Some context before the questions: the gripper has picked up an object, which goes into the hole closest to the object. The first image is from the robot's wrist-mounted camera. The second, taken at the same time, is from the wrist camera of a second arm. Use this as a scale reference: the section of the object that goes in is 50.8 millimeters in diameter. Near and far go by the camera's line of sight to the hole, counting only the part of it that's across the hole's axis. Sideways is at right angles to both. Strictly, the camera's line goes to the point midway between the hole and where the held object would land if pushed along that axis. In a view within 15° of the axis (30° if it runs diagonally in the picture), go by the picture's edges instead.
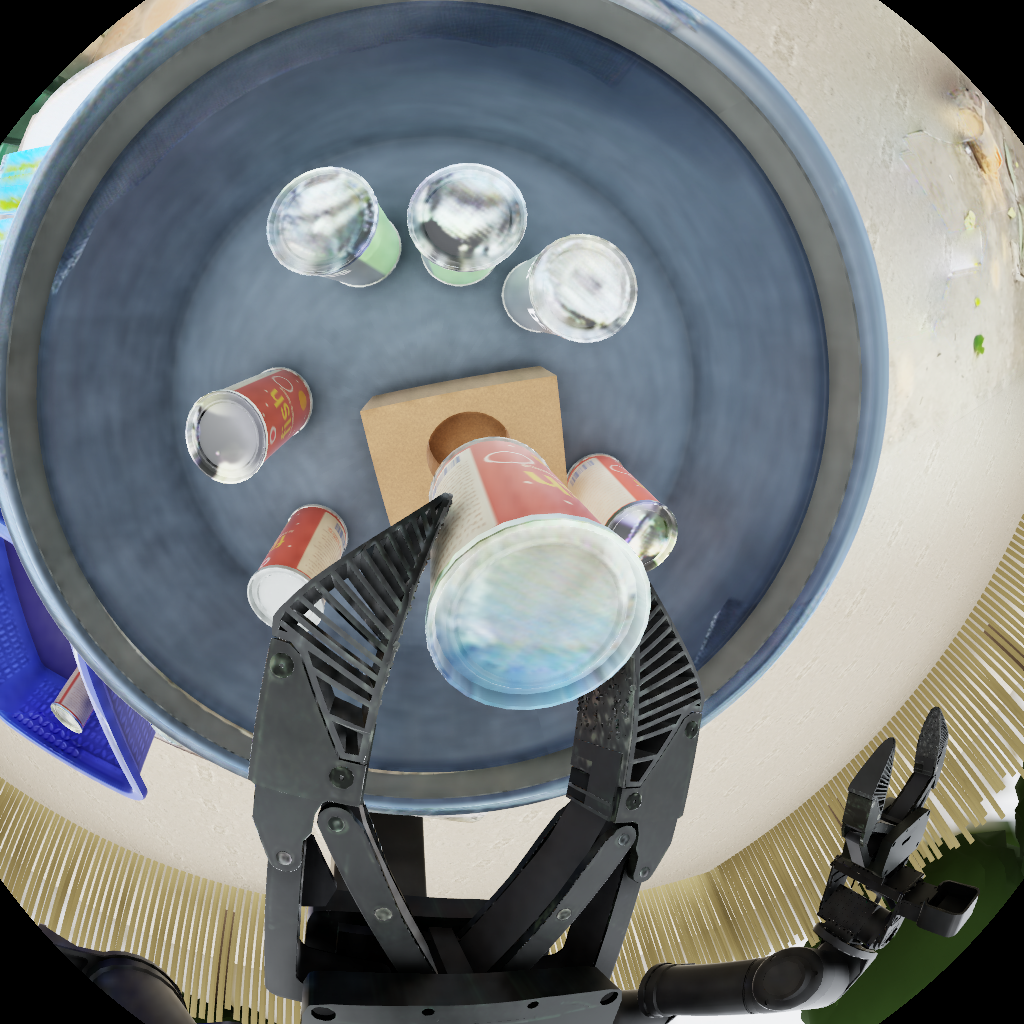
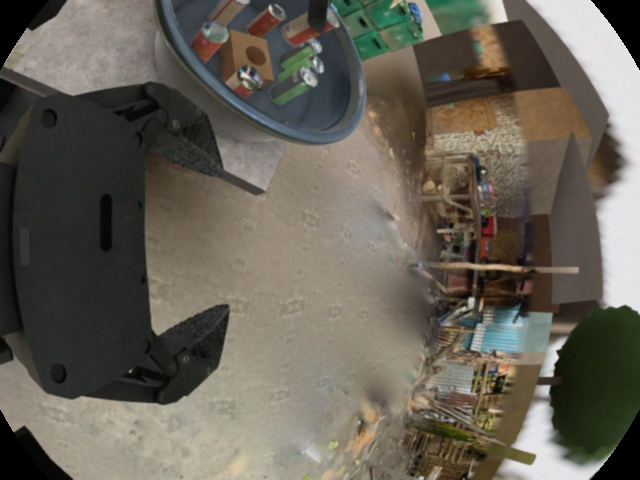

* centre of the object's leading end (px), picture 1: (493, 499)
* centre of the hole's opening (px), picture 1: (470, 454)
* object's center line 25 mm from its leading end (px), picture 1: (502, 522)
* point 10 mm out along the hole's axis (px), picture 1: (471, 459)
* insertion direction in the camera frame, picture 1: [-0.14, -0.44, 0.89]
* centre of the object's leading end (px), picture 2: (290, 35)
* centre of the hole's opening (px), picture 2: (256, 55)
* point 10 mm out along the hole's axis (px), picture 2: (259, 53)
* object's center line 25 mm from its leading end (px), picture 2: (301, 29)
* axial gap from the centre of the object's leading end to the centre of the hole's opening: 89.0 mm
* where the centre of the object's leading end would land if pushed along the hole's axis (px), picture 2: (260, 58)
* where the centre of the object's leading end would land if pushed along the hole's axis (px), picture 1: (477, 437)
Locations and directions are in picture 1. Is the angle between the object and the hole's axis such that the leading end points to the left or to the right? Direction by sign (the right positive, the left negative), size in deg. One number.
-2
